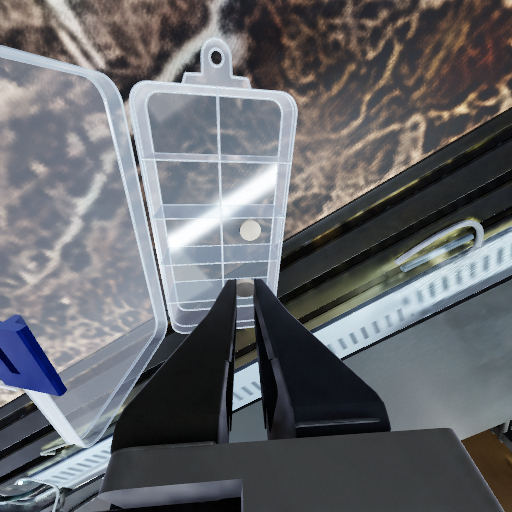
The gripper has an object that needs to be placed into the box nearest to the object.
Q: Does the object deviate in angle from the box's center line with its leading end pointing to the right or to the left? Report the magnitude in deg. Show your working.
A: Leading end at [244, 284]
10 mm back along its center line: [245, 299]
If it were straight, that would be at [247, 296]
The difference has a component of 2.4 px to the left
At about 2.02 px/mm, that's 2.4 / 2.02 = 1.2 mm
Its rear end leans asin(1.2 / 10) = 7° that way, so its leading end points to the right
=> Right, 7 degrees
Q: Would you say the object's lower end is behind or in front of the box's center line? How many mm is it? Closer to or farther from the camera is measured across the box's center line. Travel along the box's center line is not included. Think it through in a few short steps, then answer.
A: Leading end at [244, 284], box at [251, 280]
Gap along the axis ≈ 6.2 mm
Pushed straight in, it lands at [243, 277]
Its miss has a component of 4.5 px toward the viewer
Scale that way ≈ 1.44 px/mm
Offset = 4.5 / 1.44 = 3.1 mm
=> In front, 3.1 mm
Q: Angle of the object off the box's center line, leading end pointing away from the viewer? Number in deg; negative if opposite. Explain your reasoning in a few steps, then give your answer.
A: Leading end at [244, 284]
10 mm back along its center line: [245, 299]
If it were straight, that would be at [247, 296]
The difference has a component of 2.9 px away from the viewer
At about 1.53 px/mm, that's 2.9 / 1.53 = 1.9 mm
Its rear end leans asin(1.9 / 10) = 11° that way, so its leading end points toward the viewer
=> -11
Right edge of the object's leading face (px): [256, 282]
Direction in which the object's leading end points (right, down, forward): [-0.08, -0.67, 0.73]
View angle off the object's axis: 50 degrees
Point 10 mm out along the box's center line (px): [253, 291]
